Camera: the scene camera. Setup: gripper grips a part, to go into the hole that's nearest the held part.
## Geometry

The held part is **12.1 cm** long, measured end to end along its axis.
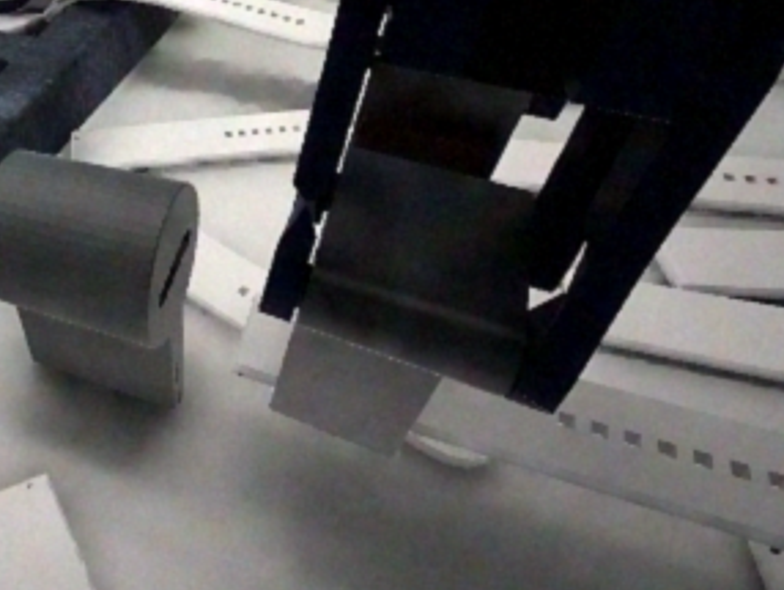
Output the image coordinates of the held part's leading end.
[243, 330]
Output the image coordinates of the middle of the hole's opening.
[175, 265]
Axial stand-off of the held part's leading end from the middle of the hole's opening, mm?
15.8 mm
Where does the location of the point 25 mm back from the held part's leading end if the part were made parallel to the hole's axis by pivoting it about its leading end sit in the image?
[375, 367]
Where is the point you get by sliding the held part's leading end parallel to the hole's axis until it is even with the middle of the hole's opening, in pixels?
[170, 309]
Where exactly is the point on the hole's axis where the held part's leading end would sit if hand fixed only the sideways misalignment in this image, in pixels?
[250, 284]
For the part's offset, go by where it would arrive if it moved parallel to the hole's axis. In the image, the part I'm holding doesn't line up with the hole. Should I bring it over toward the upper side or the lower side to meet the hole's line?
upper
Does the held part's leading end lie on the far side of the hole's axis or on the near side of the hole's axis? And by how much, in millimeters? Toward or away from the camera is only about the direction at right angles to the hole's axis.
Hard to tell from this view: somewhere between 4.0 mm to the near side and 7.0 mm to the far side. A closer look or another angle would help.
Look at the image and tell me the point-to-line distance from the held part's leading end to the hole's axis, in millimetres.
10.8
